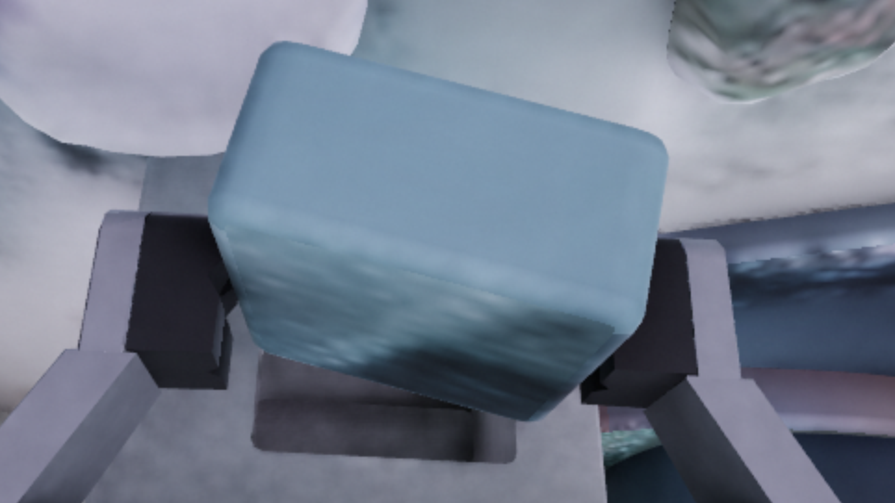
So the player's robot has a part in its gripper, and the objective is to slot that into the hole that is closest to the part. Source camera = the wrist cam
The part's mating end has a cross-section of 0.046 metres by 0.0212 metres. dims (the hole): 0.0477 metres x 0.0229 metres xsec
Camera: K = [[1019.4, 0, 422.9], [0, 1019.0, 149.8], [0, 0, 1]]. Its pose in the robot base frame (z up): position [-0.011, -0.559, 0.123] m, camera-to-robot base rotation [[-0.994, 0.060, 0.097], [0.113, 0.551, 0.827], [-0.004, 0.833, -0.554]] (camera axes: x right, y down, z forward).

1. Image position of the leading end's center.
x=411, y=324
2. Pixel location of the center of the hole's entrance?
x=387, y=395
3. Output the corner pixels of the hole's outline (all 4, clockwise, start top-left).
x=261, y=327, x=511, y=344, x=517, y=464, x=249, y=450
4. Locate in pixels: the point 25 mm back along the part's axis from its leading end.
x=420, y=276
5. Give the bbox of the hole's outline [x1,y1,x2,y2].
[249, 327, 517, 464]
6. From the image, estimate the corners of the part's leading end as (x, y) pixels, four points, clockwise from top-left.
x=297, y=229, x=559, y=298, x=533, y=426, x=257, y=351
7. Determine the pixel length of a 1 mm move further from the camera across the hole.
5.2
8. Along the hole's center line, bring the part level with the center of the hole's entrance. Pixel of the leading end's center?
x=385, y=396
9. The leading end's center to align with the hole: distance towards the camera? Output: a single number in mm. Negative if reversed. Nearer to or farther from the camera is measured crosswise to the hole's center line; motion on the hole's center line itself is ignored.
-0.4
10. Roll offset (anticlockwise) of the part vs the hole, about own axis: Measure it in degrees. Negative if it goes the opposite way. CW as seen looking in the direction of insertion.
-13.1
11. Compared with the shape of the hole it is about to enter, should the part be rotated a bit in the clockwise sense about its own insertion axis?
No
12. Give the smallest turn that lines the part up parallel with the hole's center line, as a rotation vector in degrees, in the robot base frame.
[9, -3, -6]
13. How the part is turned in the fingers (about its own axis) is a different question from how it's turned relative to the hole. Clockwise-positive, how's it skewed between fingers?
+12.7°
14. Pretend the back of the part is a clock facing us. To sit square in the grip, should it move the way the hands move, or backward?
It should move backward, 12.7°.
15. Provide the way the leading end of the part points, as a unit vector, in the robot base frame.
[0.17, 0.97, -0.16]
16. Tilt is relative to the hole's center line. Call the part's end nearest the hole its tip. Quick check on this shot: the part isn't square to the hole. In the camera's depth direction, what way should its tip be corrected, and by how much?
Toward the camera, 10.6°
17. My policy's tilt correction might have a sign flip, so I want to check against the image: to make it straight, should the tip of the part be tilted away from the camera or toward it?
The tip should be tilted toward the camera.
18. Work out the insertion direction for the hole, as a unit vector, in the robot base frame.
[0.27, 0.96, 0.00]
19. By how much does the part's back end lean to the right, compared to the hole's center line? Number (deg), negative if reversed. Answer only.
-2.4
